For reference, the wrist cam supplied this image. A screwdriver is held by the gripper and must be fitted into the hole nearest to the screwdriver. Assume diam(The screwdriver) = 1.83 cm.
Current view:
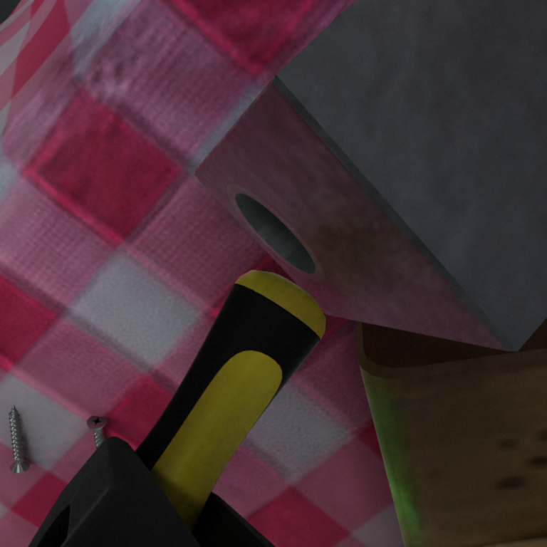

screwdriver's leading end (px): [292, 288]
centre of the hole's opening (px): [274, 234]
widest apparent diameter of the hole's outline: 111 px
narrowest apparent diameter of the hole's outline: 26 px
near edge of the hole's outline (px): [282, 222]
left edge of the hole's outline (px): [235, 195]
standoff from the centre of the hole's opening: 4.4 mm
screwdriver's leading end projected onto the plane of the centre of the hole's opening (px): [308, 271]
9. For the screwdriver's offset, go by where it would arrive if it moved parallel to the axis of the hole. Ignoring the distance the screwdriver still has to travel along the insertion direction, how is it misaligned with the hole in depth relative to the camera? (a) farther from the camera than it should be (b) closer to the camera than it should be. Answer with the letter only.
a
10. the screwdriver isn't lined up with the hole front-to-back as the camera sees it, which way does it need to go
forward, toward the camera
